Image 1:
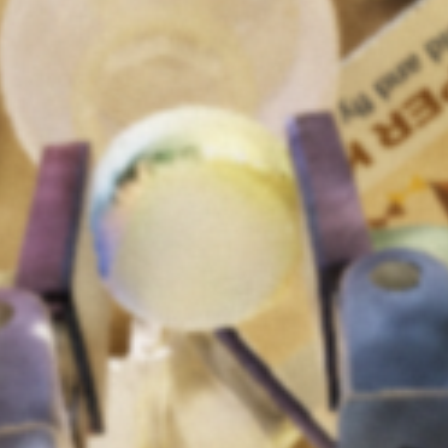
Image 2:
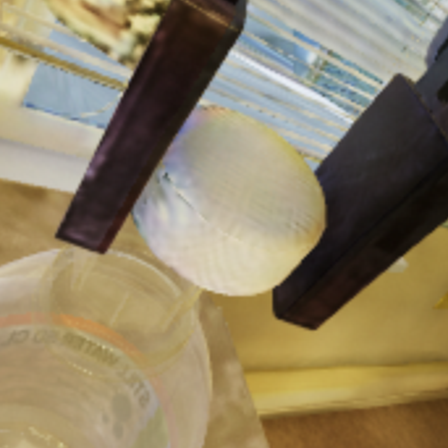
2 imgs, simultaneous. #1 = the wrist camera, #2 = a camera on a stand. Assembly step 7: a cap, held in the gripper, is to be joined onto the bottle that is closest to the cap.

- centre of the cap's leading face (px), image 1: [196, 202]
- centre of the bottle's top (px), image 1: [161, 122]
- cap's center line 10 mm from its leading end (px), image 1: [198, 244]
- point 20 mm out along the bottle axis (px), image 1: [156, 162]
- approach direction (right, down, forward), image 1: [0.03, -0.24, 0.97]
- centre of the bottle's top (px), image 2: [151, 251]
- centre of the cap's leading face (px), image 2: [218, 211]
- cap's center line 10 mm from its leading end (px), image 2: [249, 169]
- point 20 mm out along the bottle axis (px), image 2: [202, 164]
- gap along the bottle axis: 17 mm
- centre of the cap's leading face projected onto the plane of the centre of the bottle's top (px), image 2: [169, 287]
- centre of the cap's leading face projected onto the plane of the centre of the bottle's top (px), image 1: [196, 165]
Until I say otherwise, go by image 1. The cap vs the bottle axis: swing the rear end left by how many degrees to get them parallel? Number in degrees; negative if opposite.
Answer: +2.5
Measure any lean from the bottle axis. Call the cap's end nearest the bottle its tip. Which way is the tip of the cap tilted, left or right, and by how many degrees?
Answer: Left, 2.5 degrees
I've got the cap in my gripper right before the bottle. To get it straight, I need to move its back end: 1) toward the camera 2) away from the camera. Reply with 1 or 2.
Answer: 1
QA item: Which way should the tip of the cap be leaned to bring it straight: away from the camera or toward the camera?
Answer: The tip should be leaned 12.3° away from the camera.
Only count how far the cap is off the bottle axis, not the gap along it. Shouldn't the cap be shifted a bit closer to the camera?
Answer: Yes
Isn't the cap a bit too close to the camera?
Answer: No
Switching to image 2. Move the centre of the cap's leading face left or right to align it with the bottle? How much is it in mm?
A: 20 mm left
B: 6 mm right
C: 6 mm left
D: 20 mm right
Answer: C
